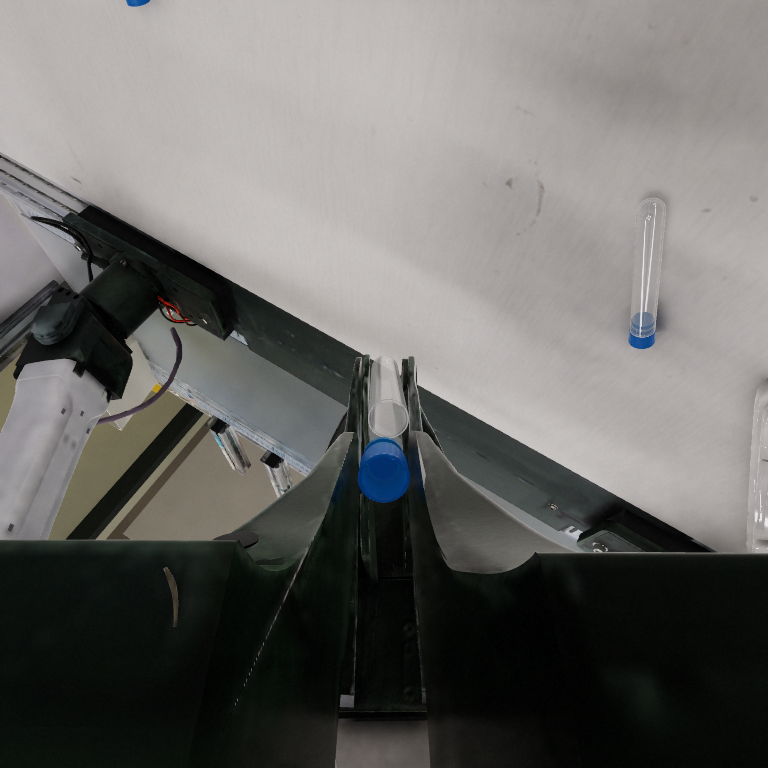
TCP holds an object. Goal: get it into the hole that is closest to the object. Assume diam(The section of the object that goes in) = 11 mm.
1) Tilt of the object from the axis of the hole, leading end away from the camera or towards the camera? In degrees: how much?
0°
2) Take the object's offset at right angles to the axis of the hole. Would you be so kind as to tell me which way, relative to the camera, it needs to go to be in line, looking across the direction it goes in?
Toward the camera
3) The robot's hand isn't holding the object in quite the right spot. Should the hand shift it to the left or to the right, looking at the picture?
It should shift it to the right.
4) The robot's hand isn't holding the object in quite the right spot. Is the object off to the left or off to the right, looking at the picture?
It's off to the left.
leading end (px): [383, 453]
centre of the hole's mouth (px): [388, 419]
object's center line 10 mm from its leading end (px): [383, 468]
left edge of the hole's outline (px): [369, 420]
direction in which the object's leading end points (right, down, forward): [-0.01, -0.24, 0.97]
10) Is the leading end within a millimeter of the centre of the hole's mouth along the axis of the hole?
no
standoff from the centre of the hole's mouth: 11 mm
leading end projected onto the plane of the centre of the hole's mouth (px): [382, 439]
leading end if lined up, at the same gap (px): [389, 431]
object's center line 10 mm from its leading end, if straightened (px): [383, 468]
